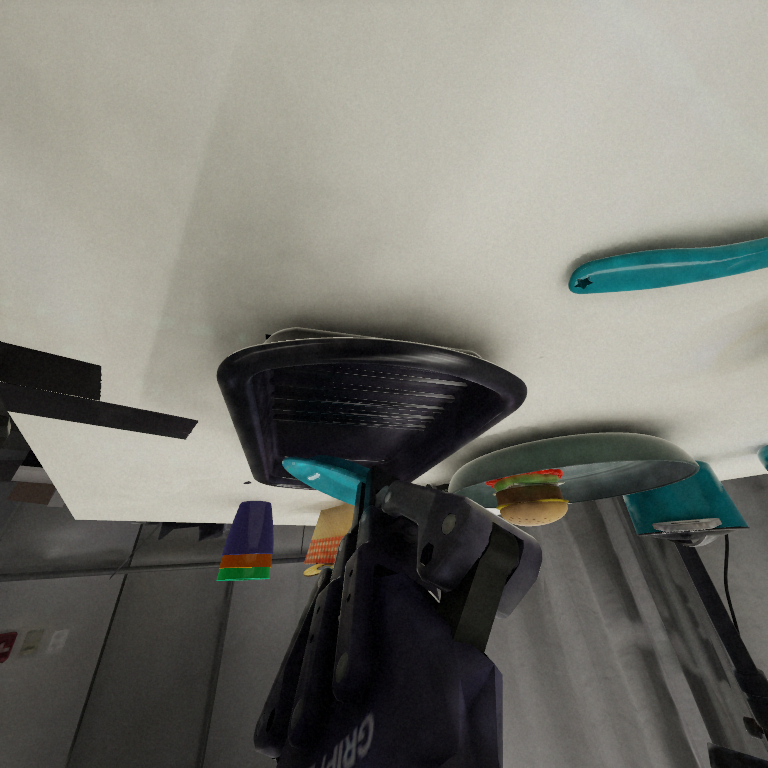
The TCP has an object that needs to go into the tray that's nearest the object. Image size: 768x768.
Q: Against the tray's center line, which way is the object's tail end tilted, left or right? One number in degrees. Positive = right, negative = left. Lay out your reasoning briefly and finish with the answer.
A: Leading end at [354, 475]
10 mm back along its center line: [349, 489]
If it were straight, that would be at [354, 490]
The difference has a component of 5.2 px left
At about 1.43 px/mm, that's 5.2 / 1.43 = 3.6 mm
Its tail end leans asin(3.6 / 10) = 21° that way, so its leading end points right
Final answer: -21
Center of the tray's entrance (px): [353, 454]
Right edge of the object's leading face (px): [398, 492]
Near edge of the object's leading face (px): [354, 461]
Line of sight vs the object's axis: 76°
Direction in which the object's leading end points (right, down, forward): [0.32, -0.79, 0.52]
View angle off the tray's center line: 73°
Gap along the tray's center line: 14.7 mm
